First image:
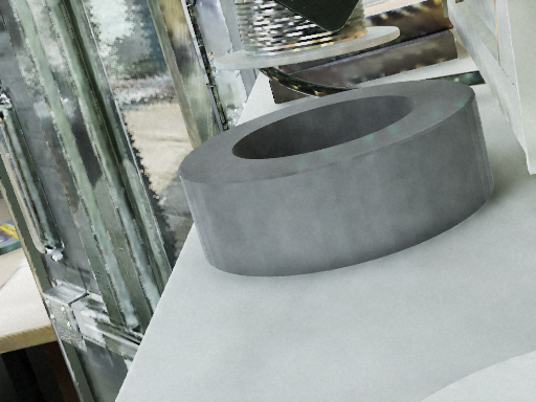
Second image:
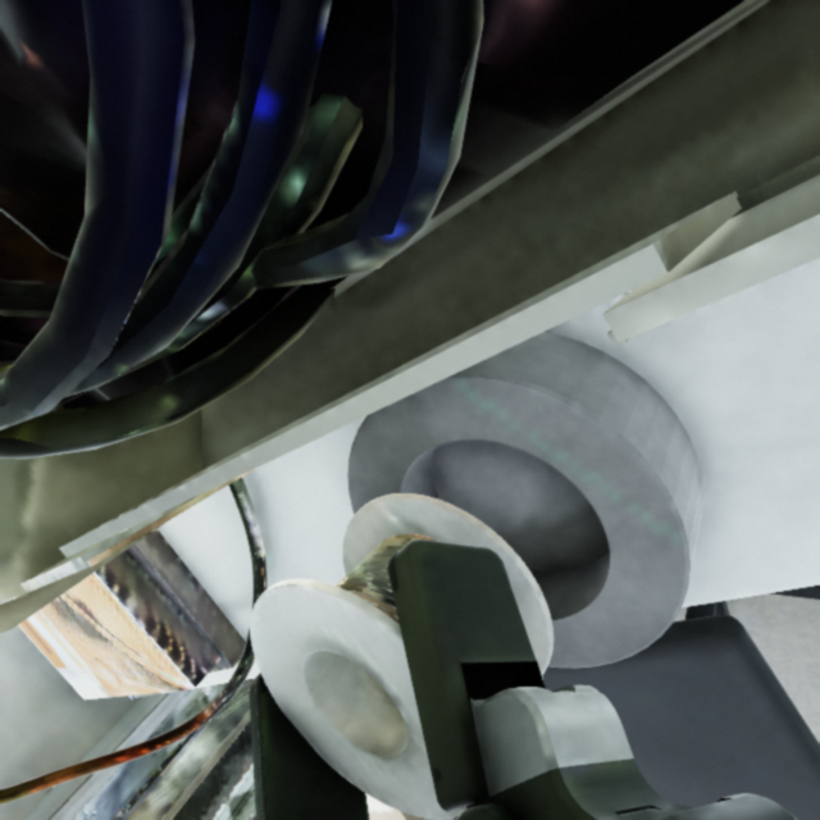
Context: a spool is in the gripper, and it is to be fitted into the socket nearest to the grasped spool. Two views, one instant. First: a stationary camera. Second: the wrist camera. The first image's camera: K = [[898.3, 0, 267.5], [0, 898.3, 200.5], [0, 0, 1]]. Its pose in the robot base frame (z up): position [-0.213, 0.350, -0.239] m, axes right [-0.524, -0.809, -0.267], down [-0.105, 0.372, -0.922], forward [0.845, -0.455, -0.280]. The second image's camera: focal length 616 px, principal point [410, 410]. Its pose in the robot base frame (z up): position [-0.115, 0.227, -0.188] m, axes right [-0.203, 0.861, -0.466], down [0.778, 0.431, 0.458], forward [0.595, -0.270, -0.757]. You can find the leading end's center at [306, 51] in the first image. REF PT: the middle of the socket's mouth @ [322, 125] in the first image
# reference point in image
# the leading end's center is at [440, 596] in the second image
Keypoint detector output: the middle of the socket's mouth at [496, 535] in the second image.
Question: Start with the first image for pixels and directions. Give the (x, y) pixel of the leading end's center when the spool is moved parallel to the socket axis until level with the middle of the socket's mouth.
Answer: [325, 120]
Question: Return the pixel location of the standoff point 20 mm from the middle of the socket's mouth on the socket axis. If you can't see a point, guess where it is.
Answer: [303, 55]
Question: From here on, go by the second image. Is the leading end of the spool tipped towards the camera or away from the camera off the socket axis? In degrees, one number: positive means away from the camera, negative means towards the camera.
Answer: +0.5
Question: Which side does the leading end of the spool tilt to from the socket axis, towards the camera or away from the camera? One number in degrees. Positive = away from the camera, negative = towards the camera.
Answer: +0.5
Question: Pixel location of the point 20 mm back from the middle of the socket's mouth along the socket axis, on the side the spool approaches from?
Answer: [462, 593]
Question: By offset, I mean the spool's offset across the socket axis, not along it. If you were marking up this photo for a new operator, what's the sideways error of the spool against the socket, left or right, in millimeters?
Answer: Left, 3.5 mm
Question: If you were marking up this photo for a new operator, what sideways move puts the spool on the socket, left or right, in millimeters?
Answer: Right, 3.5 mm
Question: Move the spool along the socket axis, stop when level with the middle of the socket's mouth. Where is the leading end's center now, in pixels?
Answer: [476, 538]
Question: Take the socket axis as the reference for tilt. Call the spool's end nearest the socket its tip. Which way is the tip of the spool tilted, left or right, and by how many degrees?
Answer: Right, 5.6 degrees
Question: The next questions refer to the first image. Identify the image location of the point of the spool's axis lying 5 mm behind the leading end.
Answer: [303, 32]
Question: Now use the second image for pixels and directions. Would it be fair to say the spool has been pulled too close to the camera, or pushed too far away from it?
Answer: pushed
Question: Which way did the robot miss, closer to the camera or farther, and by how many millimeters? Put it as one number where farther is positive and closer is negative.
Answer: +4.5 mm
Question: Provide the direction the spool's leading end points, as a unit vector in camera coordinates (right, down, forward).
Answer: [0.54, -0.40, 0.74]
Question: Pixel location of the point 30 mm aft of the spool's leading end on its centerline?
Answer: [356, 700]
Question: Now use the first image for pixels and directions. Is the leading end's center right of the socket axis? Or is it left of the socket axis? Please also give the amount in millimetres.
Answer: right, 1.1 mm
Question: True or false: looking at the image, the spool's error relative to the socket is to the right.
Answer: True
